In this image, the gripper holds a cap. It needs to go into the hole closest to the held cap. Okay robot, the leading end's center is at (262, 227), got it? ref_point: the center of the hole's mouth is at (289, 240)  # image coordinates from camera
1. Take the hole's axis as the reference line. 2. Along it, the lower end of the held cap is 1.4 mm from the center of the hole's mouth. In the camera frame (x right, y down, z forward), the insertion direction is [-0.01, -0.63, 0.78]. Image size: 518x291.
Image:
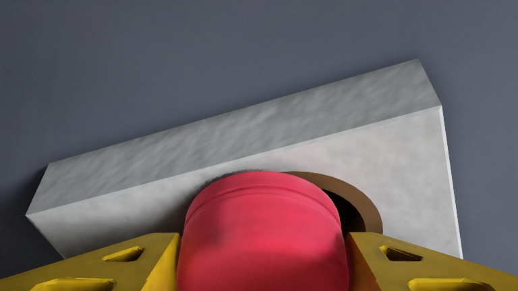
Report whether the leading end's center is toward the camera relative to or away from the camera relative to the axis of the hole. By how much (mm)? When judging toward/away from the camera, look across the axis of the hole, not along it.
toward, 6 mm

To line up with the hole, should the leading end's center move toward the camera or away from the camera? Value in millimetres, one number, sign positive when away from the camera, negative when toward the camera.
+6

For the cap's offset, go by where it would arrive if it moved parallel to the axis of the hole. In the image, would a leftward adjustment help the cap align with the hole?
No

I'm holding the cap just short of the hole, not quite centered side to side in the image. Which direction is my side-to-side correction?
Rightward.

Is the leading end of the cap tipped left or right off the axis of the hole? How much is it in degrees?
right, 1°

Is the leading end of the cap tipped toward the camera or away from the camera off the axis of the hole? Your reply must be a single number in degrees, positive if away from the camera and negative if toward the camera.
0

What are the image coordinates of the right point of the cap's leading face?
(339, 224)

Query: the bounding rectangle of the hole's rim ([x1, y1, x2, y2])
[212, 185, 366, 286]

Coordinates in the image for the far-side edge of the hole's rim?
(290, 286)

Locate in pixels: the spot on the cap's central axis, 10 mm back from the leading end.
(262, 267)

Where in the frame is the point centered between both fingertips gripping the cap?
(263, 256)

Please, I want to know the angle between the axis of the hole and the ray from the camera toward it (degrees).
50°

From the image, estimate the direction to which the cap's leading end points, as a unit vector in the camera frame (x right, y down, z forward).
[0.01, -0.63, 0.78]

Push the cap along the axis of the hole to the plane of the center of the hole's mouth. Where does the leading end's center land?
(262, 221)
